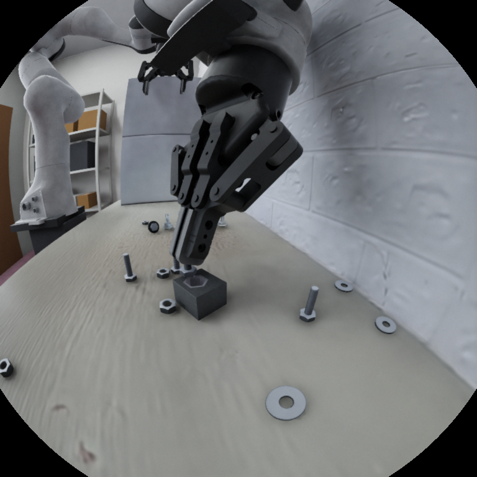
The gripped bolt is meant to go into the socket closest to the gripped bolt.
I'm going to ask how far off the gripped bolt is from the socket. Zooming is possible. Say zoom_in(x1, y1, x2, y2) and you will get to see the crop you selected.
zoom_in(150, 240, 250, 340)
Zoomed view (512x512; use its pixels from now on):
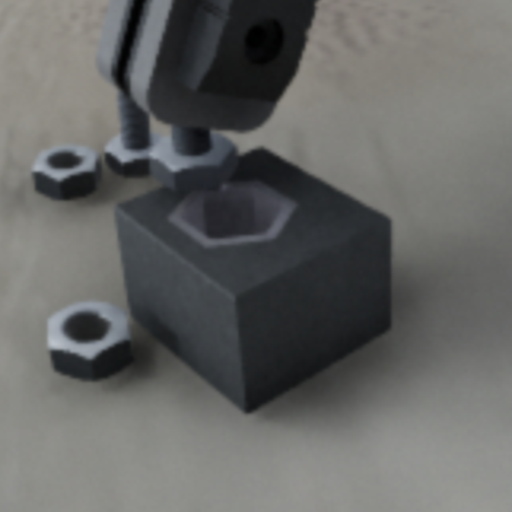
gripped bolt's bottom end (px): x=195, y=172
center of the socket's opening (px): x=232, y=211
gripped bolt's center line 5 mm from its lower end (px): x=192, y=142
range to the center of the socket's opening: 14.4 cm
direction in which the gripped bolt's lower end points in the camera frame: [-0.02, 0.95, 0.32]
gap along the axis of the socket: 1.7 mm
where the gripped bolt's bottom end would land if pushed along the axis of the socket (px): x=195, y=182

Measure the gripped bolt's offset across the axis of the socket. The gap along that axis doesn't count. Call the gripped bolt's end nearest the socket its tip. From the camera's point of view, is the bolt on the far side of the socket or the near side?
The far side

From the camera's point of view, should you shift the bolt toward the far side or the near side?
The near side
